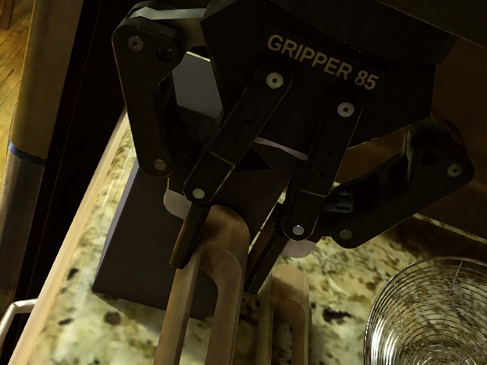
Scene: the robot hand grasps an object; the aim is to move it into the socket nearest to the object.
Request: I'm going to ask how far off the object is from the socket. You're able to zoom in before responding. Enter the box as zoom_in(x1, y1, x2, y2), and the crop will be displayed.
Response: zoom_in(130, 135, 360, 365)
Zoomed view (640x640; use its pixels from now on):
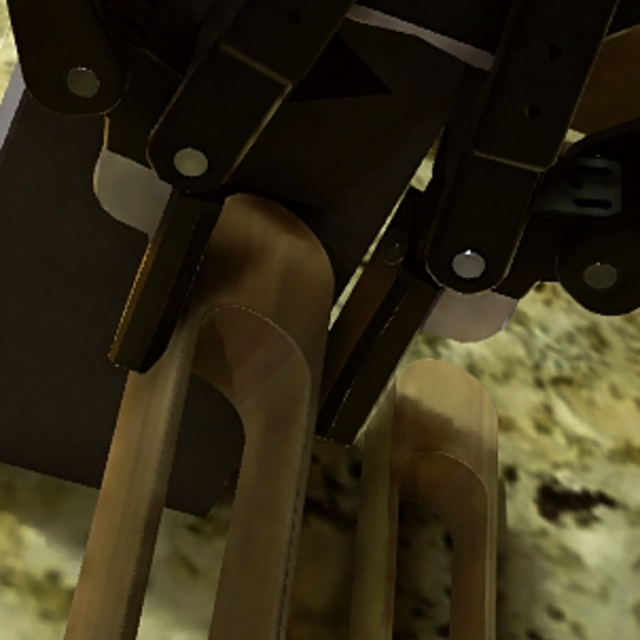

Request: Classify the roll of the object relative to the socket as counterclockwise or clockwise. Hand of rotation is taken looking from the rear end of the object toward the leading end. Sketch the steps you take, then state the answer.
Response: Across its leading end, its midline runs from (223, 219) to (281, 252)
Matched to the socket, that would run from (220, 223) to (284, 247)
So it's rolled about 12° clockwise
=> clockwise

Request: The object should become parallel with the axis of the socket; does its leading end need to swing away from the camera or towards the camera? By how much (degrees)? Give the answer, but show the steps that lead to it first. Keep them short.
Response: If it were straight, the object would be seen about 44° from end-on
It's seen about 43° from end-on
Its rear end leans 44 - 43 = 1° towards the camera, so its leading end points away from the camera
=> towards, 1°

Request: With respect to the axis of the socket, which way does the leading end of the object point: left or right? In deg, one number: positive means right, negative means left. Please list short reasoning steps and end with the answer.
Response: Leading end at (252, 235)
50 mm back along its center line: (208, 461)
If it were straight, that would be at (232, 470)
The difference has a component of 23.9 px left
At about 6.77 px/mm, that's 23.9 / 6.77 = 3.5 mm
Its rear end leans asin(3.5 / 50) = 4° that way, so its leading end points right
=> +4

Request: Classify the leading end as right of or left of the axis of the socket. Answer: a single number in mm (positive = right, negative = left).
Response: +0.2

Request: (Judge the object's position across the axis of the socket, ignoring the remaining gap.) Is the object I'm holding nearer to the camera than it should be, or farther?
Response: It's nearer than it should be.

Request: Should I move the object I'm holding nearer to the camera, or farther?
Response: I should move it farther.

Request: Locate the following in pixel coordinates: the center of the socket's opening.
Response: (251, 231)

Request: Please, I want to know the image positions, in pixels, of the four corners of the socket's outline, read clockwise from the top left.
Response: (201, 169), (342, 215), (299, 289), (163, 247)

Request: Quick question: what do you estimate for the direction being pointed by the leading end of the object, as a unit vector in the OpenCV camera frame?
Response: [0.10, -0.62, 0.78]

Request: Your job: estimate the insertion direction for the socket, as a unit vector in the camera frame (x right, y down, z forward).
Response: [0.03, -0.65, 0.76]

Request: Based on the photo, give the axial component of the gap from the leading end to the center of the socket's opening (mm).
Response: 4.5 mm

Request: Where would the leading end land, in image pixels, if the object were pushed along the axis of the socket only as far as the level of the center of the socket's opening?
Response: (254, 217)

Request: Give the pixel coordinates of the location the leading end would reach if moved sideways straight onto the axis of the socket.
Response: (250, 249)

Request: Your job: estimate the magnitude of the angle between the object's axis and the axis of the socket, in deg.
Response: 4°
